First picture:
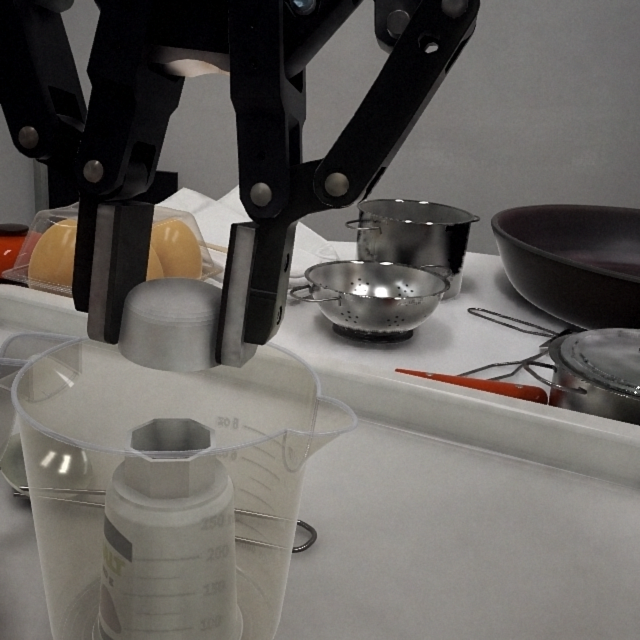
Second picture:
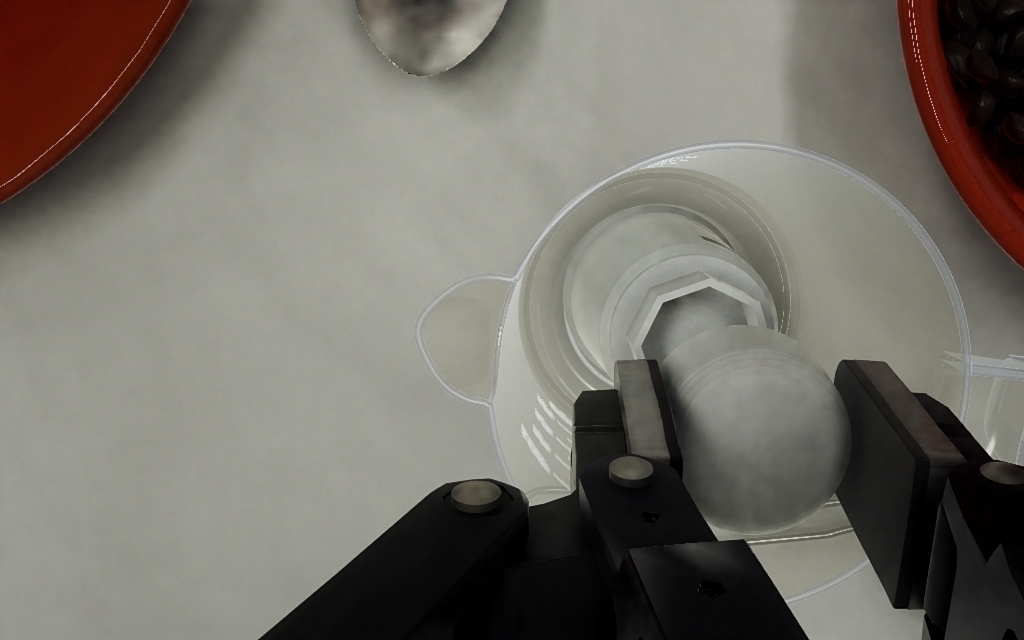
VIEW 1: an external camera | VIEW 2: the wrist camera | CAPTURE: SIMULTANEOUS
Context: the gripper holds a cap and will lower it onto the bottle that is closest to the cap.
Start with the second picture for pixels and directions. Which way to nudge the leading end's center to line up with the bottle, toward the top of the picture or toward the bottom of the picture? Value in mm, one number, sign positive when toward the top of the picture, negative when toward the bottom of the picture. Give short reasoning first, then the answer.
Leading end at [738, 422], bottle at [704, 349]
Gap along the axis ≈ 25.3 mm
Pushed straight on, it lands at [708, 385]
Its miss has a component of 37.0 px toward the bottom of the picture
Scale that way ≈ 5.26 px/mm
Offset = 37.0 / 5.26 = 7.0 mm
=> 7.0
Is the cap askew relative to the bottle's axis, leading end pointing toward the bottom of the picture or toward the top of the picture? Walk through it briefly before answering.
Leading end at [738, 422]
10 mm back along its center line: [751, 437]
If it were straight, that would be at [753, 440]
The difference has a component of 2.6 px toward the top of the picture
At about 6.31 px/mm, that's 2.6 / 6.31 = 0.4 mm
Its rear end leans asin(0.4 / 10) = 2° that way, so its leading end points toward the bottom of the picture
=> Down
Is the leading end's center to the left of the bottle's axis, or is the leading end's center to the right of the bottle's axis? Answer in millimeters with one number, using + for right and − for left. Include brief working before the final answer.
Leading end at [738, 422], bottle at [704, 349]
Gap along the axis ≈ 25.3 mm
Pushed straight on, it lands at [708, 385]
Its miss has a component of 5.9 px right
Scale that way ≈ 5.37 px/mm
Offset = 5.9 / 5.37 = 1.1 mm
=> 1.1
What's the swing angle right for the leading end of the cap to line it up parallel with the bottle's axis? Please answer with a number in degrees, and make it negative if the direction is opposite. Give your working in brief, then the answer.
Leading end at [738, 422]
10 mm back along its center line: [751, 437]
If it were straight, that would be at [753, 440]
The difference has a component of 2.4 px left
At about 6.52 px/mm, that's 2.4 / 6.52 = 0.4 mm
Its rear end leans asin(0.4 / 10) = 2° that way, so its leading end points right
=> -2
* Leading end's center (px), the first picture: [177, 345]
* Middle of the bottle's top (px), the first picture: [171, 438]
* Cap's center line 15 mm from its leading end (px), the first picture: [179, 295]
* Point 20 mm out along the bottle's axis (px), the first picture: [172, 373]
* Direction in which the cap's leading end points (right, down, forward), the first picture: [-0.11, 0.92, 0.38]
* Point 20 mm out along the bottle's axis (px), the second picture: [726, 373]
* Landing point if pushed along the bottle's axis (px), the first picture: [176, 426]
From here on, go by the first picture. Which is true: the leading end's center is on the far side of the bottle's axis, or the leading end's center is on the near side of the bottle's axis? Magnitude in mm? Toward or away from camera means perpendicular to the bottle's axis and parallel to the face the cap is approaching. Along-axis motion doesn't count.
Far side, 7.0 mm
